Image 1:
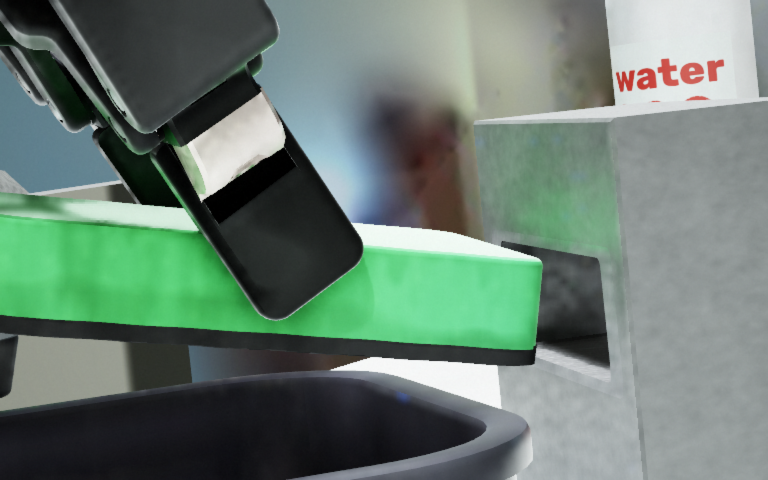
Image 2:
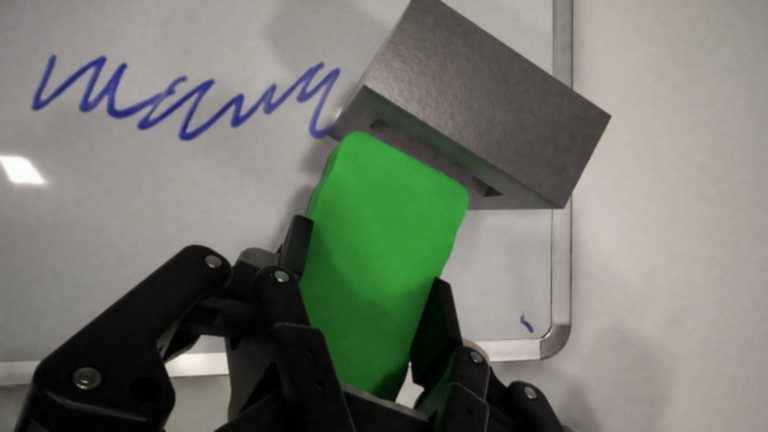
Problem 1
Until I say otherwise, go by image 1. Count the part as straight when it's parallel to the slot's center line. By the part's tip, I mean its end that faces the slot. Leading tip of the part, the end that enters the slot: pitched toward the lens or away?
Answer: Away
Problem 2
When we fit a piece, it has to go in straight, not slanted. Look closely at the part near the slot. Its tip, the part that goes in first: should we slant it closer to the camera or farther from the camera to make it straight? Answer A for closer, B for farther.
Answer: A
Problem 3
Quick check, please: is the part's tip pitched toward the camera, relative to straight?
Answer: No
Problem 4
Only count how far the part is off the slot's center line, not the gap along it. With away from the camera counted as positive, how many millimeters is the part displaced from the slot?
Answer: 10.1 mm
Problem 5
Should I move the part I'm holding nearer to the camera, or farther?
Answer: I should move it nearer.
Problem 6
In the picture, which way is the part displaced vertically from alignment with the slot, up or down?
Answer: Up
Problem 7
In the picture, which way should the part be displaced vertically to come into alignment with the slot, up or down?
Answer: Down
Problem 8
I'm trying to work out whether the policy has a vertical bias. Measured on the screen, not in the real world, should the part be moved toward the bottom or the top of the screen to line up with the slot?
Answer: Bottom
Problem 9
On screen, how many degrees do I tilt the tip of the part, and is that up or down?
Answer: 11°, up
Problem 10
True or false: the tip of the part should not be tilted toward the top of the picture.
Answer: False
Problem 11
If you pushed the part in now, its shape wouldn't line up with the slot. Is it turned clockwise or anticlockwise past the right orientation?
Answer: It's turned clockwise past it.
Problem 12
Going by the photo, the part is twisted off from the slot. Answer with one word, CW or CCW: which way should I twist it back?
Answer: CCW
